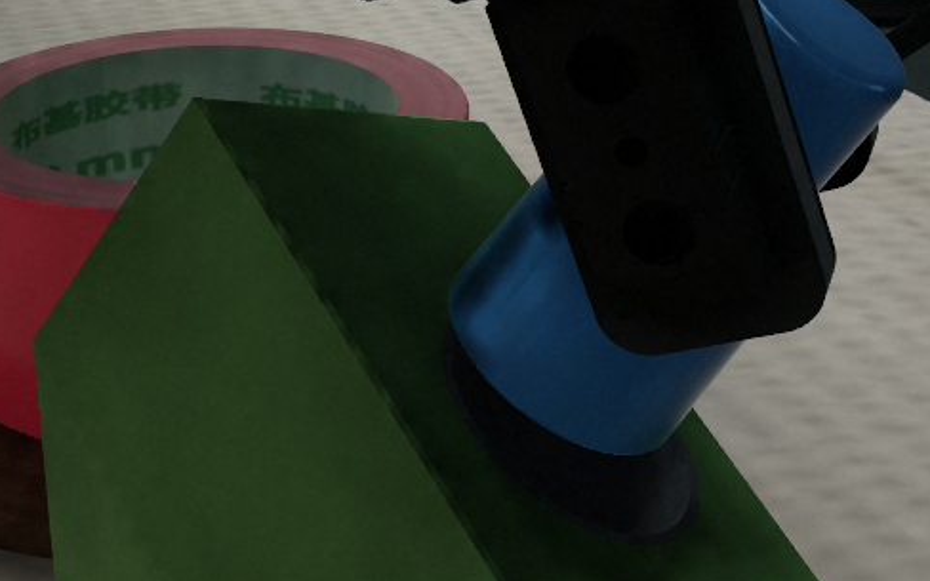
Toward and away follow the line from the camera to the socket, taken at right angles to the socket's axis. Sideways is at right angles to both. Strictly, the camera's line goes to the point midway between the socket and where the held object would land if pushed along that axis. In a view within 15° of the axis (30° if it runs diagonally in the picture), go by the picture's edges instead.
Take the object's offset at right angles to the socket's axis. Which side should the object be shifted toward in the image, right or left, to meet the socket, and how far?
Right, 6 mm
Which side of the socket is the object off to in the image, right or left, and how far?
Left, 6 mm
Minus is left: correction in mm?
6 mm
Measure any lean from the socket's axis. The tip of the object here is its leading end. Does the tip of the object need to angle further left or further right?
Further left
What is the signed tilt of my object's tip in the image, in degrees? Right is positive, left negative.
2°
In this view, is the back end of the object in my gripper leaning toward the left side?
Yes
